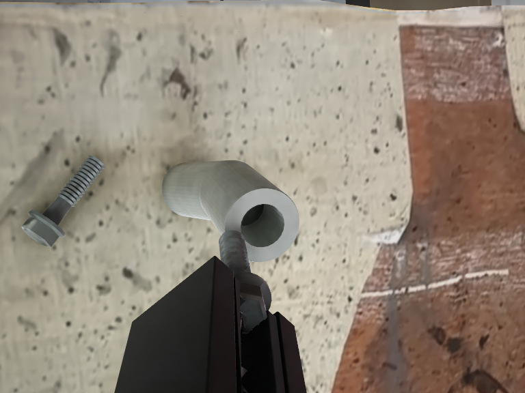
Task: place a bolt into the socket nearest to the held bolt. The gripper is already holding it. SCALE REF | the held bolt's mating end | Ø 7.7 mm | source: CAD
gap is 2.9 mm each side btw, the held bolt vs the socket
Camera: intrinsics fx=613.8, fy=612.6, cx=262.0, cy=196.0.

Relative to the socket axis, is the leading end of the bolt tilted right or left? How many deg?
9° right
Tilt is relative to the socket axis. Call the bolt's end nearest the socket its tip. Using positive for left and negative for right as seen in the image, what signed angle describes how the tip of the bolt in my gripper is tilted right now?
-9°
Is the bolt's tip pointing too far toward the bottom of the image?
No
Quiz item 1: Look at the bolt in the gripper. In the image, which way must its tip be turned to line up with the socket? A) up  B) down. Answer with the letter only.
B
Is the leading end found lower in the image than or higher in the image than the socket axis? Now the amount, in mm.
3.5 mm lower
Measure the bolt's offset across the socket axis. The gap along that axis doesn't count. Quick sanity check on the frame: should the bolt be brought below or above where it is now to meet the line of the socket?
Above
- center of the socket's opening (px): (262,225)
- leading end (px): (231,241)
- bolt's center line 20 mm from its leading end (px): (237,277)
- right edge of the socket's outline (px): (284,223)
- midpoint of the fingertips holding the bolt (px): (213,326)
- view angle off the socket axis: 24°
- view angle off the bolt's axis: 28°
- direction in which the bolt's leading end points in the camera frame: [-0.12, -0.40, 0.91]
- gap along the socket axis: 1.9 mm
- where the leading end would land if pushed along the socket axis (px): (230,239)
